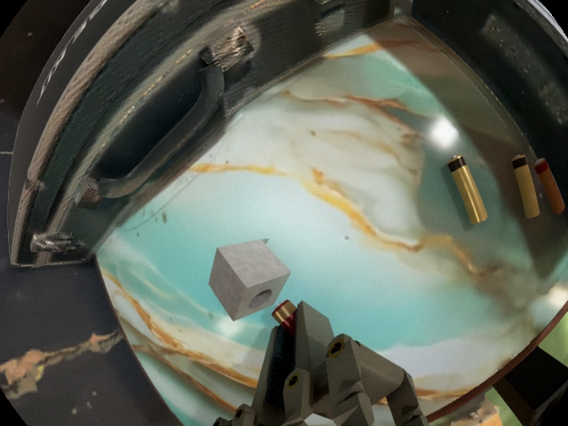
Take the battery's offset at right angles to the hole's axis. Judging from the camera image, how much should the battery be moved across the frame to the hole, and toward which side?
6 mm toward the left
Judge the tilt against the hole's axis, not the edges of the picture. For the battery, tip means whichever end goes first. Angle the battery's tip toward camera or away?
away
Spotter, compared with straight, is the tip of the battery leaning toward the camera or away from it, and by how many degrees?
Toward the camera, 13°
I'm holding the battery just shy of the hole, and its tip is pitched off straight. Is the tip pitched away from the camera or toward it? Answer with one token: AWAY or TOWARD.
TOWARD
